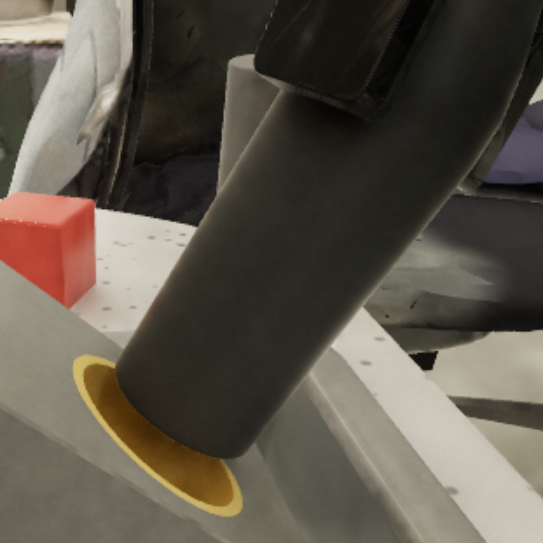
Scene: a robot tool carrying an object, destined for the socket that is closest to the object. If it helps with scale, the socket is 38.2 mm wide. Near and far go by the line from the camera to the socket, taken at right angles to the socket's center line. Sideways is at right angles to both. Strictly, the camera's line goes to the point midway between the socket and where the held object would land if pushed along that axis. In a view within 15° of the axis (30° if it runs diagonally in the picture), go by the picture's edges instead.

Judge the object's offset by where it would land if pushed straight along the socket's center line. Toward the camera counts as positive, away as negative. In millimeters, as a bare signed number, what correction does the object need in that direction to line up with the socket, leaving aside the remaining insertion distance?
11
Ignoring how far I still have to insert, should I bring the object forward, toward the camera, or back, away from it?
I should bring it forward.
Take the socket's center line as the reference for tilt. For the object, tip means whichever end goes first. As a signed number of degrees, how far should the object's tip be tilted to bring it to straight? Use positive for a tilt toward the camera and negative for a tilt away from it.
+7.6°
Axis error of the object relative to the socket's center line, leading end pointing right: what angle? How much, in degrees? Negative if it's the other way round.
7.4
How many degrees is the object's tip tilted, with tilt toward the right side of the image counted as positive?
7.4°
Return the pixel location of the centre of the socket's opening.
(161, 432)
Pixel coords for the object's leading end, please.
(180, 408)
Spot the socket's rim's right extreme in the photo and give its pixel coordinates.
(232, 500)
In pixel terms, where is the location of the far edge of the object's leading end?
(198, 387)
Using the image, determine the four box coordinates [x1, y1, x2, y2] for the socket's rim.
[83, 363, 233, 506]
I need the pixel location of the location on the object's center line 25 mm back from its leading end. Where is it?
(253, 303)
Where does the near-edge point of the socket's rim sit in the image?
(138, 457)
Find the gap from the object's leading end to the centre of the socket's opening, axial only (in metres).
0.003
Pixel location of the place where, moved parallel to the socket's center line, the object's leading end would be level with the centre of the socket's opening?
(170, 419)
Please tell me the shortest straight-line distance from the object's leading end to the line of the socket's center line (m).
0.011
